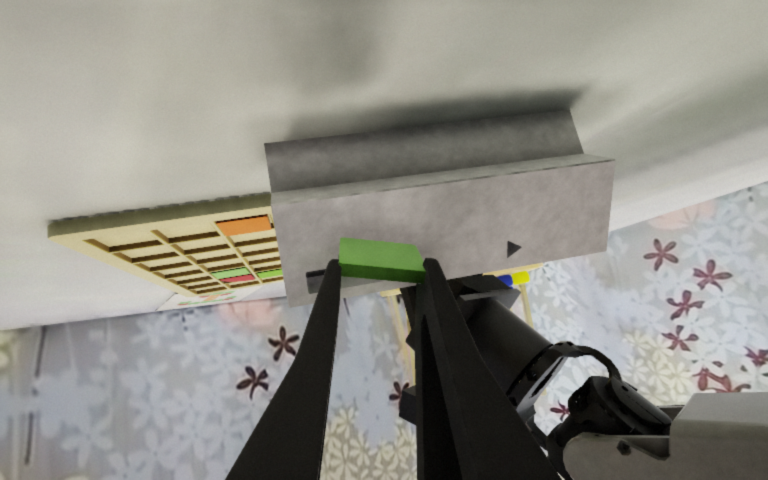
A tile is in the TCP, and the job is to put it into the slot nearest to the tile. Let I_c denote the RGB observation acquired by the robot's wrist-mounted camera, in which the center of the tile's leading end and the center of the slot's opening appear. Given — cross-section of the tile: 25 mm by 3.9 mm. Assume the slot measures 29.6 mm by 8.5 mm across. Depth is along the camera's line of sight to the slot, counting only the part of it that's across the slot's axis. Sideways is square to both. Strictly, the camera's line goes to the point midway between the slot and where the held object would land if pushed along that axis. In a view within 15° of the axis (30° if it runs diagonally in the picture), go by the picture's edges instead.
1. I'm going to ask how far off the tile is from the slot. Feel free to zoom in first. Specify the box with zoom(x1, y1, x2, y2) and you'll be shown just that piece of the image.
zoom(270, 120, 470, 320)
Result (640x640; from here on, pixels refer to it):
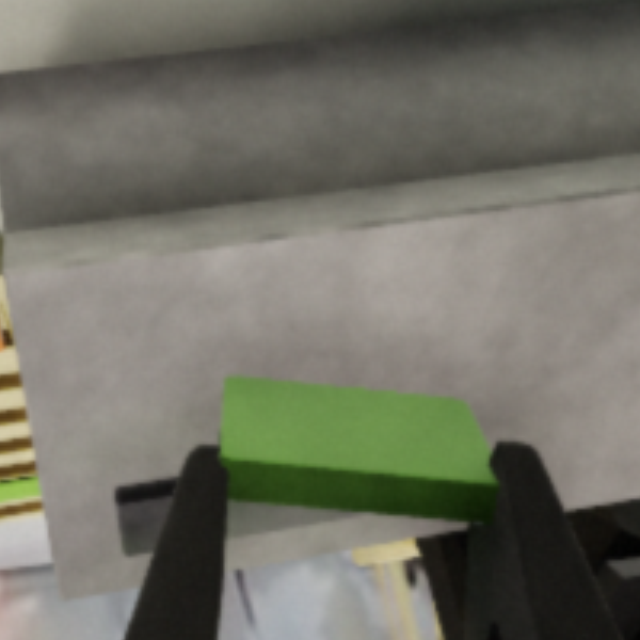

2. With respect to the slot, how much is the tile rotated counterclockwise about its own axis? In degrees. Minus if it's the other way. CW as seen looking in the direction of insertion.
-12

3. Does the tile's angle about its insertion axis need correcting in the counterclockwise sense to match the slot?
Yes.

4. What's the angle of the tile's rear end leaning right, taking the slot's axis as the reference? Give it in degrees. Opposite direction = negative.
-7

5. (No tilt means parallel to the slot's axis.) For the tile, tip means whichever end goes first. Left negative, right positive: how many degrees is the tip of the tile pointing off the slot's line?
7°

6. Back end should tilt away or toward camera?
away

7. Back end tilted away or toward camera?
toward

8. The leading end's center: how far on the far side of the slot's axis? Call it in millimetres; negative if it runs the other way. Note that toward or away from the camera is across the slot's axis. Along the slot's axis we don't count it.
-9.8

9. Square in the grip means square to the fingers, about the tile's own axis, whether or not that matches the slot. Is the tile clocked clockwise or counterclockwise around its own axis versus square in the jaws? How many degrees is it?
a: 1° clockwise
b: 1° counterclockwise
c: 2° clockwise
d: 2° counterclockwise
c

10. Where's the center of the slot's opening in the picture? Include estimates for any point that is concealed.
[250, 500]

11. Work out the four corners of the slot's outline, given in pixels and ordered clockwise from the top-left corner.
[112, 487], [375, 444], [380, 512], [123, 557]

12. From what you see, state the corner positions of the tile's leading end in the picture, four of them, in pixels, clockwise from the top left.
[224, 373], [466, 398], [460, 433], [220, 409]

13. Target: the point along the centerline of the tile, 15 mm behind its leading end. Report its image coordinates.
[354, 453]

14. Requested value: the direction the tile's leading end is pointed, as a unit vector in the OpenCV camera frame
[-0.08, -0.29, 0.95]

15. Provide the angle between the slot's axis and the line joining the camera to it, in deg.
24

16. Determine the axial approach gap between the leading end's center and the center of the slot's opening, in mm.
11.2

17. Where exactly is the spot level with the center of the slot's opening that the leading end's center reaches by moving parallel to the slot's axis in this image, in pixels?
[322, 371]

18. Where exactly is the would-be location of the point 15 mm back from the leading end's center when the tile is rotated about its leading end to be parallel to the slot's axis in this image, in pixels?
[379, 455]
